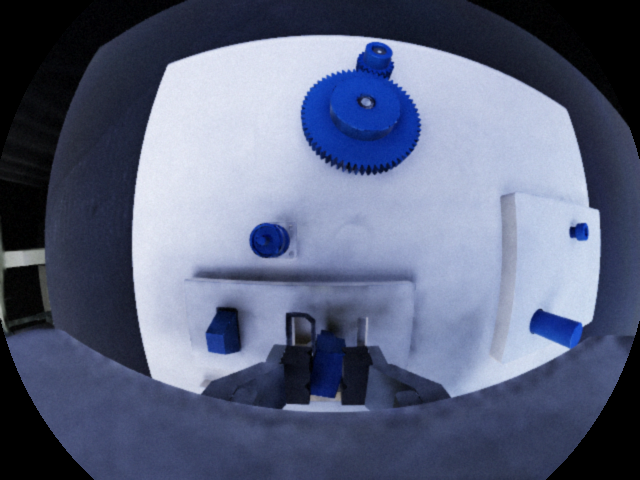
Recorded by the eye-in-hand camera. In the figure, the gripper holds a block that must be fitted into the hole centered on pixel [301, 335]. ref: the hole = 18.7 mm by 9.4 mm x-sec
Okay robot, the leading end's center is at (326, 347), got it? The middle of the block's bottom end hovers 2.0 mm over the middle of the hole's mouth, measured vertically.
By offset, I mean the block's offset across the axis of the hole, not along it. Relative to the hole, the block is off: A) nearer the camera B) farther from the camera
B

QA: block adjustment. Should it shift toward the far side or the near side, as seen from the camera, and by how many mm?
Near side, 4.1 mm

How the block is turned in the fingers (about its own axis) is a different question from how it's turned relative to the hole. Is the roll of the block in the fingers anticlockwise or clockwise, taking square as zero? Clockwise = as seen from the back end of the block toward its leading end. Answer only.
clockwise

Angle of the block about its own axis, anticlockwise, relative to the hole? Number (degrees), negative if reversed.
-11
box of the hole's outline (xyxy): [291, 317, 311, 352]
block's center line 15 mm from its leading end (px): (325, 362)
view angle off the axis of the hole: 24 degrees
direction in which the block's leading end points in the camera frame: [0.03, 0.03, 1.00]
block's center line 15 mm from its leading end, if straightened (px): (326, 363)
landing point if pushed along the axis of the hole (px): (325, 345)
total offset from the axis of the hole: 12.7 mm
